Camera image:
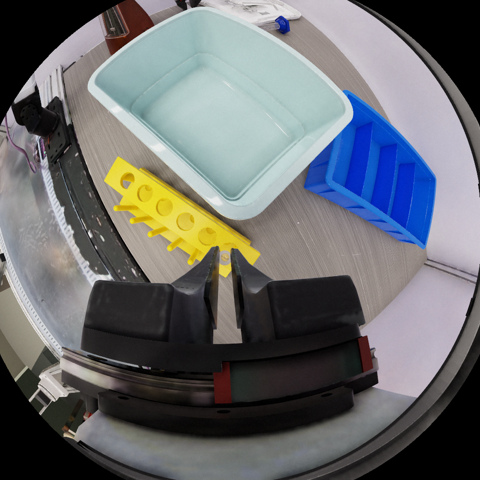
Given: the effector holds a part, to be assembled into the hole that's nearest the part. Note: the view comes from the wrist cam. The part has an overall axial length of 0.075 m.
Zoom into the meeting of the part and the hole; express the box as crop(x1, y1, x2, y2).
crop(180, 210, 280, 310)
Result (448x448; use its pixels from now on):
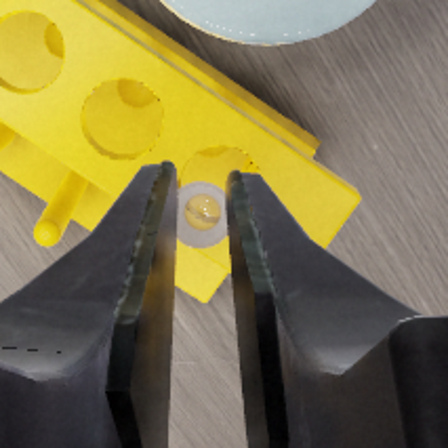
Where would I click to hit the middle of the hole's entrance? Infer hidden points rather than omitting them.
[220, 185]
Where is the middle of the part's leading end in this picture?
[202, 211]
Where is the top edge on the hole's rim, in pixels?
[220, 145]
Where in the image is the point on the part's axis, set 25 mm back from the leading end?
[202, 212]
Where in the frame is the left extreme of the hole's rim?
[180, 186]
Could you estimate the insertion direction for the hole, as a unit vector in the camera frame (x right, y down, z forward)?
[-0.10, -0.17, 0.98]
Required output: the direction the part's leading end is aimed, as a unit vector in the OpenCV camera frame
[-0.07, 0.09, 0.99]
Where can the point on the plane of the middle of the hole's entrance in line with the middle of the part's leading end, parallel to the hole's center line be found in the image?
[202, 210]
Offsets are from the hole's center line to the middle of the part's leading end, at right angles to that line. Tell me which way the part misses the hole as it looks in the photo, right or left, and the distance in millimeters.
Left, 5.0 millimeters
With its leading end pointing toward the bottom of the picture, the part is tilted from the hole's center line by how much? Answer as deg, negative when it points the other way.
15
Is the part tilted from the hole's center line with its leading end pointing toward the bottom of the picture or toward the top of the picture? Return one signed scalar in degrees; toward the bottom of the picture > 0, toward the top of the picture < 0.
15
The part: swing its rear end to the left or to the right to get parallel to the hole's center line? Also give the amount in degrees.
1° right
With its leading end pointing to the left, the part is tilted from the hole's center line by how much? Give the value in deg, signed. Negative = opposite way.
-1
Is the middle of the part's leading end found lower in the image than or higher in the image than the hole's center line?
lower
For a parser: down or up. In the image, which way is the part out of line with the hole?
down
